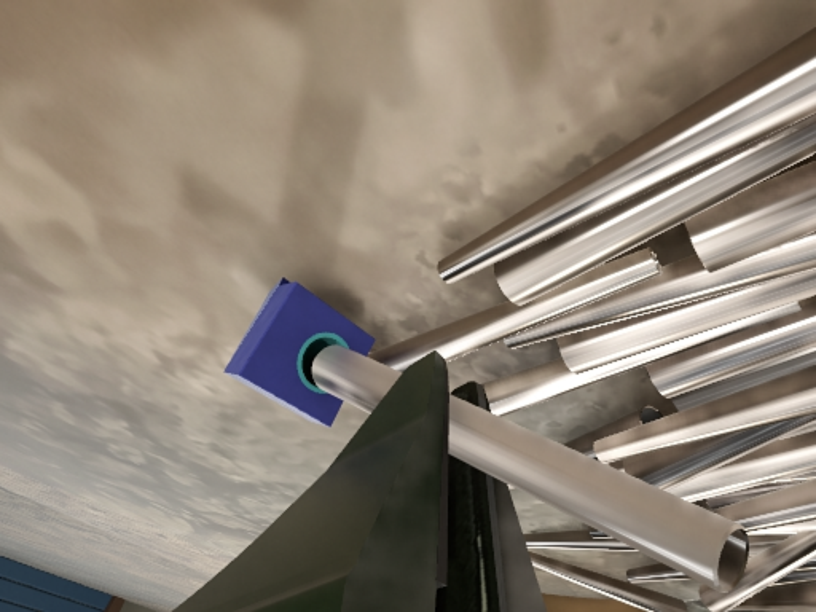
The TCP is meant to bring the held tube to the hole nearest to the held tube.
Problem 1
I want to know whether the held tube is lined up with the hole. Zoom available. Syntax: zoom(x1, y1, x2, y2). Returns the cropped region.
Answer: zoom(270, 270, 440, 440)
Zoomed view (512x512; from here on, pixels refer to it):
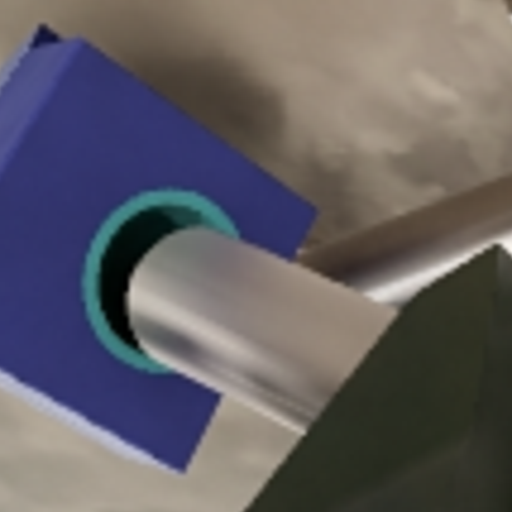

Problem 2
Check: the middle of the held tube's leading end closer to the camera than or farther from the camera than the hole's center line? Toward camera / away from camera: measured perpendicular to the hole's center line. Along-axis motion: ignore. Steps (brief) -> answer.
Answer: Leading end at (195,297), hole at (169,280)
Gap along the axis ≈ 2.7 mm
Pushed straight in, it lands at (186,296)
Its miss has a component of 18.8 px farther from the camera
Scale that way ≈ 6.13 px/mm
Offset = 18.8 / 6.13 = 3.1 mm
So: farther

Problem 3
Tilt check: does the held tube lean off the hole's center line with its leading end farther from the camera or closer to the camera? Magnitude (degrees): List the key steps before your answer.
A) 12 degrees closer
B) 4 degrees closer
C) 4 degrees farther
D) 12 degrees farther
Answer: Leading end at (195,297)
30 mm back along its center line: (284,340)
If it were straight, that would be at (305,308)
The difference has a component of 15.5 px closer to the camera
At about 6.64 px/mm, that's 15.5 / 6.64 = 2.3 mm
Its tail end leans asin(2.3 / 30) = 4° that way, so its leading end points farther from the camera
So: C

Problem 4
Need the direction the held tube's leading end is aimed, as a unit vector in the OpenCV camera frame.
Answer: [-0.51, -0.07, 0.85]

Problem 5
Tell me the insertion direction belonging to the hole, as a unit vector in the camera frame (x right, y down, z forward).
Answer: [-0.60, 0.06, 0.80]
